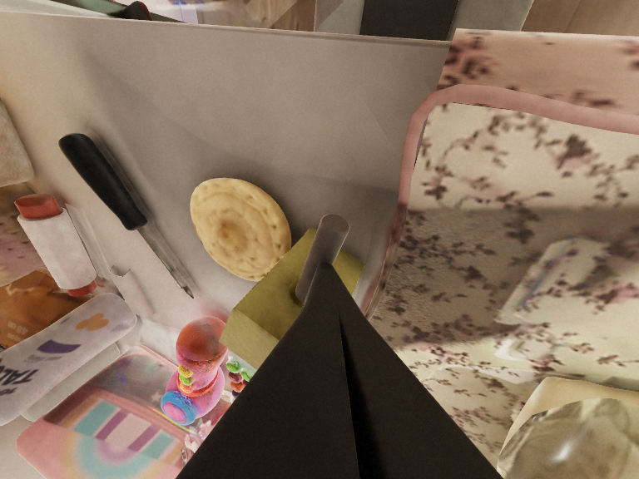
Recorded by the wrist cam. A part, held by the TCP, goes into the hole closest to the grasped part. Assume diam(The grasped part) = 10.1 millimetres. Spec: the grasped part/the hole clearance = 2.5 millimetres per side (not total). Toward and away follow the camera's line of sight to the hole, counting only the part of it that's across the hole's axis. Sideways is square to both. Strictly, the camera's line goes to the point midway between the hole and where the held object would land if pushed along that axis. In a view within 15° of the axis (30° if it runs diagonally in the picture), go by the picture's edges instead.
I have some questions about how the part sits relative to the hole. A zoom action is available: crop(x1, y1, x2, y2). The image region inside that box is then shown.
crop(260, 240, 360, 340)
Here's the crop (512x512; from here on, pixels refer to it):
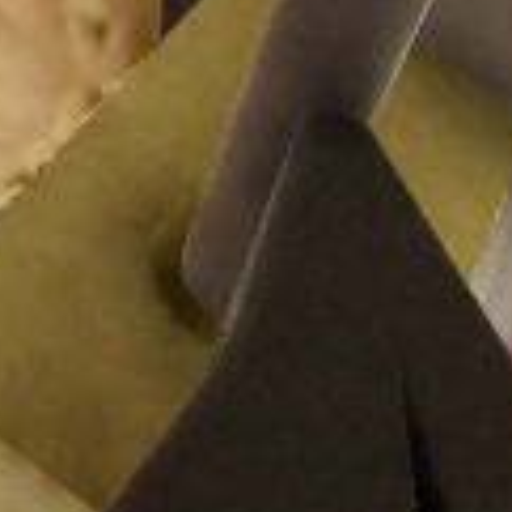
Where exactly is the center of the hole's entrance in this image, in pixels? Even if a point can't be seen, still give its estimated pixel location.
[227, 274]
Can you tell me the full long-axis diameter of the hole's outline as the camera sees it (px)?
168 px
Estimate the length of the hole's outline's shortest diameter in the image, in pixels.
130 px
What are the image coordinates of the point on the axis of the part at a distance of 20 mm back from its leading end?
[291, 141]
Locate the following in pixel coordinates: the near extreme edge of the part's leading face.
[203, 319]
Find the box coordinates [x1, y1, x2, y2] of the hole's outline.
[149, 204, 302, 351]
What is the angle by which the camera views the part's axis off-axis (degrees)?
35°
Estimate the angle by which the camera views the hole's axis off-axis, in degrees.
40°
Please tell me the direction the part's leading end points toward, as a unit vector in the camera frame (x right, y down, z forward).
[-0.27, 0.69, 0.67]
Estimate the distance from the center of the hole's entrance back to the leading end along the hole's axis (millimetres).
2.0 mm
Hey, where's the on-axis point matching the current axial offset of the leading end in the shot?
[235, 262]
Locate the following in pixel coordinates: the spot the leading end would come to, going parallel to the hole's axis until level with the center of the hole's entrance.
[223, 290]
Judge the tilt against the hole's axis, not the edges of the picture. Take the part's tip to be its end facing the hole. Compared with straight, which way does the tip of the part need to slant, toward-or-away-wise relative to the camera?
Toward the camera
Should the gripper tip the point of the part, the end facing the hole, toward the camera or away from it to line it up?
Toward the camera
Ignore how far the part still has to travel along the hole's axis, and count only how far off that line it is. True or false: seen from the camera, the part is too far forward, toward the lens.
True
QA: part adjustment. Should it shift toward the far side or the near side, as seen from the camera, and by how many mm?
Far side, 1.6 mm
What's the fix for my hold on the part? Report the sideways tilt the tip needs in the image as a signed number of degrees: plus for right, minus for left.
-8°
